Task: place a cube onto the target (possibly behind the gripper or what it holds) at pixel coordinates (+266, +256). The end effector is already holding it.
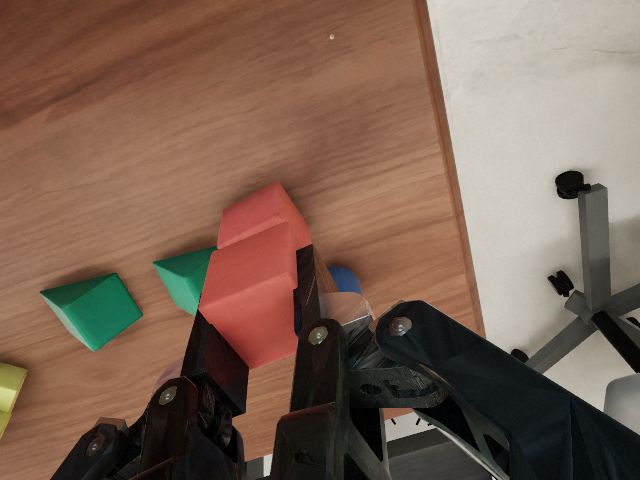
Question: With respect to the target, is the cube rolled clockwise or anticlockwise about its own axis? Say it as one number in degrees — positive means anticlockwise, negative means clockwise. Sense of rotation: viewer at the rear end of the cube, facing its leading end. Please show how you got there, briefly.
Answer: Across its leading end, its midline runs from (232, 282) to (306, 252)
Matched to the target, that would run from (234, 285) to (304, 249)
So it's rolled about 5° clockwise
So: -5

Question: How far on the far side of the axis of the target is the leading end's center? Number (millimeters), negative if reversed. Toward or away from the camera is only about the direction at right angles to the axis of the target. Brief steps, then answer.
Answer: Leading end at (268, 267), target at (266, 256)
Gap along the axis ≈ 23.6 mm
Pushed straight on, it lands at (268, 231)
Its miss has a component of 24.9 px nearer to the camera
Scale that way ≈ 2.08 px/mm
Offset = 24.9 / 2.08 = 12.0 mm
So: -12.0

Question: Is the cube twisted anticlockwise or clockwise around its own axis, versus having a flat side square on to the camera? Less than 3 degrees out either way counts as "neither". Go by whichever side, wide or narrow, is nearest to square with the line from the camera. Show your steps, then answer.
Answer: Across its leading end, its midline runs from (232, 282) to (306, 252)
Square to the camera, that would run from (226, 267) to (309, 268)
So it's rolled about 27° anticlockwise
So: Anticlockwise

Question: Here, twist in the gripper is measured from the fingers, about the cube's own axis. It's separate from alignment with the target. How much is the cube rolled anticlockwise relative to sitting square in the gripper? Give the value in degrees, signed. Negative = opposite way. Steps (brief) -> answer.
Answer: Across its leading end, its midline runs from (232, 282) to (306, 252)
Square in the fingers, that would run from (232, 283) to (305, 251)
So it's rolled about 2° clockwise
So: -2

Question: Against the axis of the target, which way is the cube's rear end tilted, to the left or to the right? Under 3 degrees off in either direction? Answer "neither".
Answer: neither
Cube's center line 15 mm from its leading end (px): (268, 295)
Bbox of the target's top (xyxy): [214, 212, 315, 295]
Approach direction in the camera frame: [-0.10, -0.55, 0.83]
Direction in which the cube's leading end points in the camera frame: [-0.09, -0.54, 0.84]
